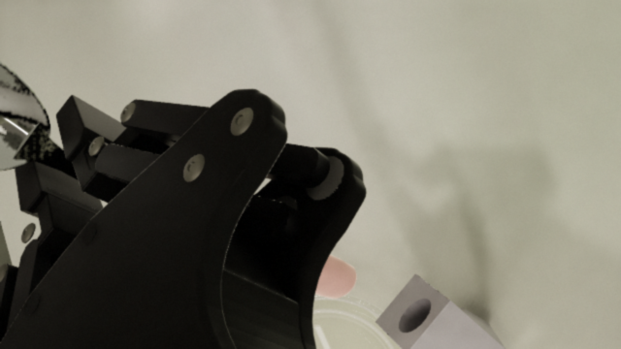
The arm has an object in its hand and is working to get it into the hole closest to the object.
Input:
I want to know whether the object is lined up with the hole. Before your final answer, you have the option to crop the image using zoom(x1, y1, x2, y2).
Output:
zoom(290, 179, 460, 349)
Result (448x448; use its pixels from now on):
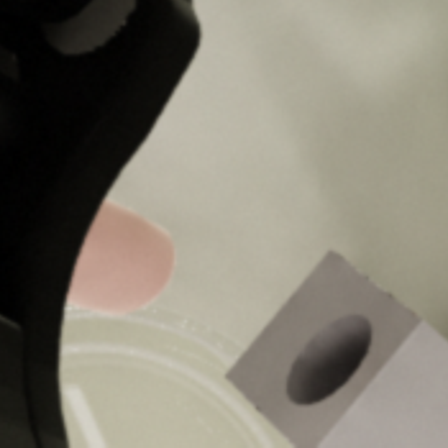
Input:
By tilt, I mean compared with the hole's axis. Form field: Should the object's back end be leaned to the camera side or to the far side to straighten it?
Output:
The back end should be leaned 20° to the far side.
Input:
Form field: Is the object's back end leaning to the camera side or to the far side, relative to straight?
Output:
The back end leans 20° to the camera side.
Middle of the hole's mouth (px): (328, 359)
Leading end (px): (154, 279)
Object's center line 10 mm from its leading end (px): (115, 262)
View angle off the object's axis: 35°
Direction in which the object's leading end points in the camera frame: [0.57, 0.36, 0.74]
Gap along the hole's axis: 35.4 mm
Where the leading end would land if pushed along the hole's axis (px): (307, 401)
